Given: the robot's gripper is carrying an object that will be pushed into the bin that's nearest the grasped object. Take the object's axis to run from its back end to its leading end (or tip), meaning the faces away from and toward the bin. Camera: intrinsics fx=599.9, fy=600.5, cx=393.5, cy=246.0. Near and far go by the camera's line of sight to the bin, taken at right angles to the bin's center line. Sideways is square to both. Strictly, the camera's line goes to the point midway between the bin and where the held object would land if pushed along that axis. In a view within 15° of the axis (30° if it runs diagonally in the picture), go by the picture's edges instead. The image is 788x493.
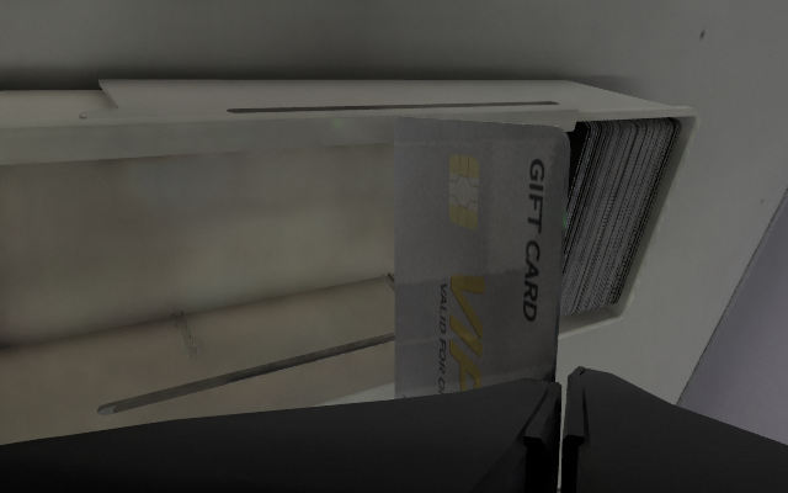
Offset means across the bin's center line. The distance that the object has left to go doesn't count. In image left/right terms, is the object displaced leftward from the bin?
Yes
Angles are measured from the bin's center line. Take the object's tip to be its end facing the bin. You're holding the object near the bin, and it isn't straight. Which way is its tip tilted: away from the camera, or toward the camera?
away
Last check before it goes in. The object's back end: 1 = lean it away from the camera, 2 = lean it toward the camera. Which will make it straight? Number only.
1
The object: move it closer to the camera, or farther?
Farther
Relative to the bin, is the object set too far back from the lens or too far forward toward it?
Too far forward toward the lens, 25.9 mm.
